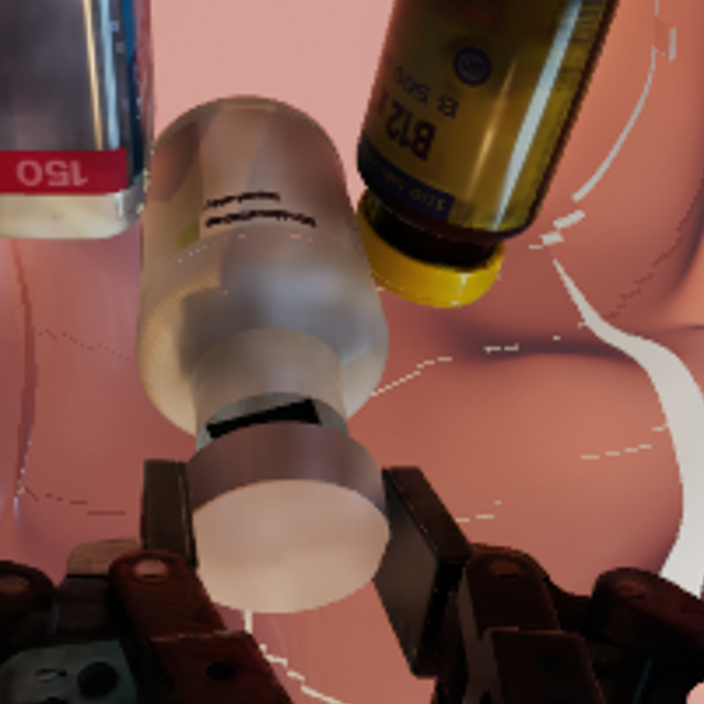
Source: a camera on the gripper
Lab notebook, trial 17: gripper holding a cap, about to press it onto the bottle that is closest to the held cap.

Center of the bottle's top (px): [272, 446]
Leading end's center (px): [278, 496]
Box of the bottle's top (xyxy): [194, 392, 349, 493]
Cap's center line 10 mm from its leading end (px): [281, 539]
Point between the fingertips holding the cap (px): [276, 512]
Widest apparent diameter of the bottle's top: 155 px
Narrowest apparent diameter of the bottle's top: 100 px
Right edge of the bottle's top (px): [350, 437]
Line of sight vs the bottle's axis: 50°
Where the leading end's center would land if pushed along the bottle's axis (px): [272, 439]
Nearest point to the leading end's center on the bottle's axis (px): [278, 503]

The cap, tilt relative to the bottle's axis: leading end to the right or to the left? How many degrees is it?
Right, 1°

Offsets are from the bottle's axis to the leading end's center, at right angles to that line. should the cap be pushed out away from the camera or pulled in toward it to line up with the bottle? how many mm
pushed out away from the camera, 2 mm
